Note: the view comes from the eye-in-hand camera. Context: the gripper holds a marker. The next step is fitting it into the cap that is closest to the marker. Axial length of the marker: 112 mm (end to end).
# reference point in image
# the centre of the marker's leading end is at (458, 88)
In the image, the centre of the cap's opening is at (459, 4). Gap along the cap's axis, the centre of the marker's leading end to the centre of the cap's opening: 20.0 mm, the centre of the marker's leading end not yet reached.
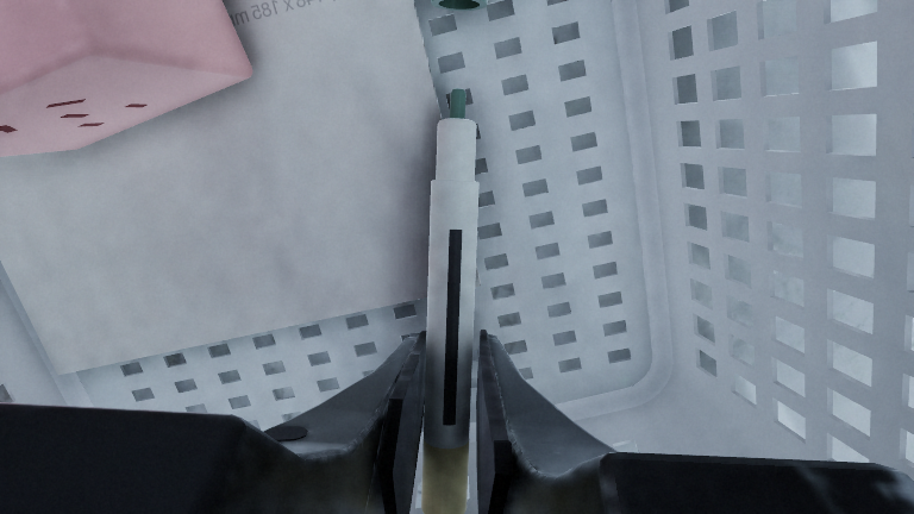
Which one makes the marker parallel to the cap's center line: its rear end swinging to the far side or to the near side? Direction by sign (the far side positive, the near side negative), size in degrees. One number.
8
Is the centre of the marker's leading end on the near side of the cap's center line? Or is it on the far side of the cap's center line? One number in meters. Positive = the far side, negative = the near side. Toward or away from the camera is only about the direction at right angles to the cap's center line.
-0.003
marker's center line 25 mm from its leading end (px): (454, 189)
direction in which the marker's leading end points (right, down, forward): [0.03, -0.99, -0.10]
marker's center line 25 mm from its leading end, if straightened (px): (455, 188)
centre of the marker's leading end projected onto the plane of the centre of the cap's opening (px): (460, 1)
